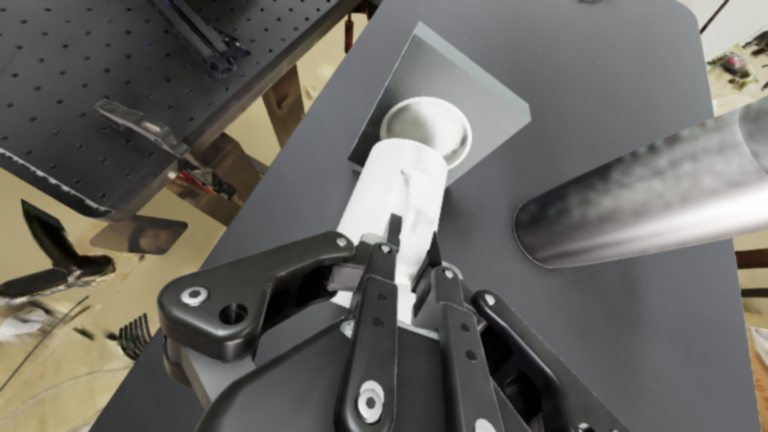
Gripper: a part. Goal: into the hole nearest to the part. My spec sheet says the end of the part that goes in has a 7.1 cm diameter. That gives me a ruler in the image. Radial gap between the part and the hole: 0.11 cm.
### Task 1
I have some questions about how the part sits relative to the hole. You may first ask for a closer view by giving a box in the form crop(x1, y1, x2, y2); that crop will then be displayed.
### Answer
crop(310, 30, 520, 240)
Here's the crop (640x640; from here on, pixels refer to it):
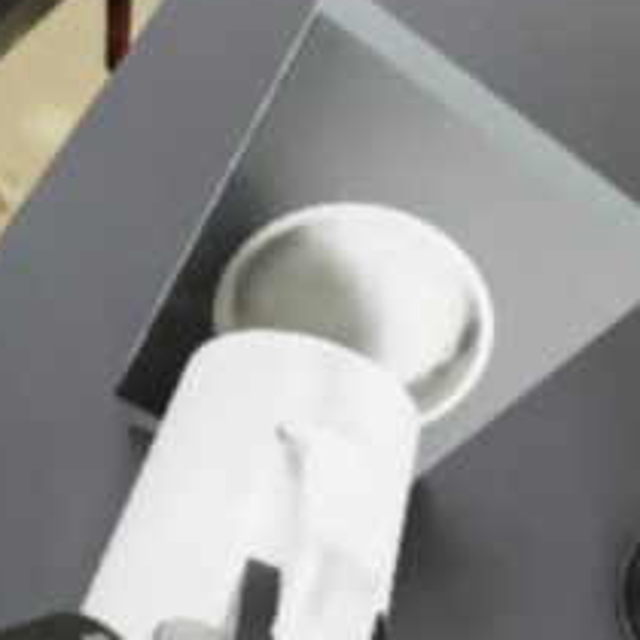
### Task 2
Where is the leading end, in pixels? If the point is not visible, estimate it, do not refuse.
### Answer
[301, 401]
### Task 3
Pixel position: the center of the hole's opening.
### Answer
[346, 338]
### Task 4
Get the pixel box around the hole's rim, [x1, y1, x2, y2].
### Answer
[223, 215, 480, 431]
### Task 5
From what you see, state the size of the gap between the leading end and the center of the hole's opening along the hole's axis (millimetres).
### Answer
14.7 mm
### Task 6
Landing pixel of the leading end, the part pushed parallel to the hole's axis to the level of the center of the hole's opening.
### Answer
[310, 368]
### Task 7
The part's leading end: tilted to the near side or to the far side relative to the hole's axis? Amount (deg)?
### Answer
near side, 18°
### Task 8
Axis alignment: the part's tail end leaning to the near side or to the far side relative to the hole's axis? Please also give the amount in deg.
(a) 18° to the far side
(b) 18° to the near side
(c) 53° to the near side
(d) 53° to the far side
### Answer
a
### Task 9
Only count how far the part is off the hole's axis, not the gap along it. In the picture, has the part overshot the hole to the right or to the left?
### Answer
It has overshot to the left.
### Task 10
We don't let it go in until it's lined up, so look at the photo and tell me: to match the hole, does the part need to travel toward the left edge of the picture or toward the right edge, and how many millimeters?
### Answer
Toward the right edge, 8.4 mm
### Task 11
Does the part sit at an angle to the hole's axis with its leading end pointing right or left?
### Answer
right
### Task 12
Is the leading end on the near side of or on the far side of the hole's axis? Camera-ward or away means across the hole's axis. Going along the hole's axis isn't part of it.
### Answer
far side
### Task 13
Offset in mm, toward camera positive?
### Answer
-13.6 mm
